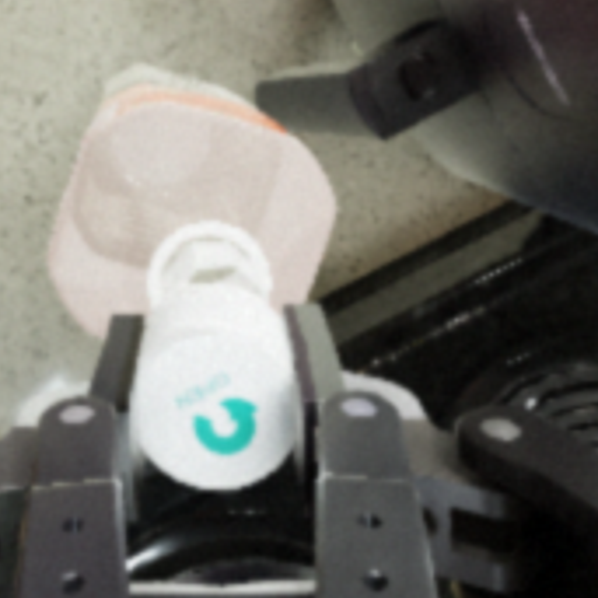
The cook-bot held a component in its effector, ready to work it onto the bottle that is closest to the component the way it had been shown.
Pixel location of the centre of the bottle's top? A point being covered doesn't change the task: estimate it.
(219, 309)
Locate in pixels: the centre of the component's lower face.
(215, 358)
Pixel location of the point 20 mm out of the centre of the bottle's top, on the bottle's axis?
(229, 343)
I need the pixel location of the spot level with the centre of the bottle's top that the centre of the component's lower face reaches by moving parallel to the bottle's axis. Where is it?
(201, 307)
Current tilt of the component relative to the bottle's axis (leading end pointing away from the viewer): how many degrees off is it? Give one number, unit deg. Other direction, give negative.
3
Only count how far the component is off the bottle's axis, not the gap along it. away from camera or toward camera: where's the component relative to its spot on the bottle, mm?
toward camera, 1.7 mm
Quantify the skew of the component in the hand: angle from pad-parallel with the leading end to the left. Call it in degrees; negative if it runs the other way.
0
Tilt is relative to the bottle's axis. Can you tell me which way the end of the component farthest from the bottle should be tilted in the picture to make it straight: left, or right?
Right
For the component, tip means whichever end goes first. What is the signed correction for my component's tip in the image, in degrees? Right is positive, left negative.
-5°
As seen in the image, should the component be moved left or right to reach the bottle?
Right
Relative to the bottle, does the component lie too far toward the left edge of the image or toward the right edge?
It lies too far toward the left edge.
